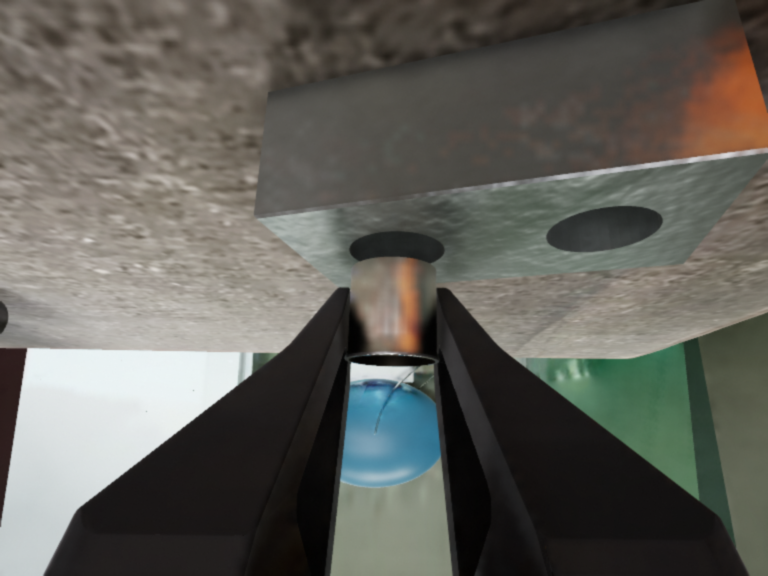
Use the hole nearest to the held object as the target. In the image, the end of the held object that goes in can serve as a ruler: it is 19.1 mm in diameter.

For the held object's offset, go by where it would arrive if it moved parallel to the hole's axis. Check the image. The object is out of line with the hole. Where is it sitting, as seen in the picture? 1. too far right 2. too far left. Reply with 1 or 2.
2

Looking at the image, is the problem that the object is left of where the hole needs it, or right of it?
It's left of it.

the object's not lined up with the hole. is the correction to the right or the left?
to the right

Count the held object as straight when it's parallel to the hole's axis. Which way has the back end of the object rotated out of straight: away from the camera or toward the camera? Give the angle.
Away from the camera, 3°

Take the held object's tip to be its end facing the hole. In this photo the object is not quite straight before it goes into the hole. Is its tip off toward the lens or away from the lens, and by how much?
Toward the lens, 3°

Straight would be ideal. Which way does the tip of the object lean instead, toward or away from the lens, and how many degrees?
Toward the lens, 3°

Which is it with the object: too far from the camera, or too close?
Too far from the camera, 3.1 mm.
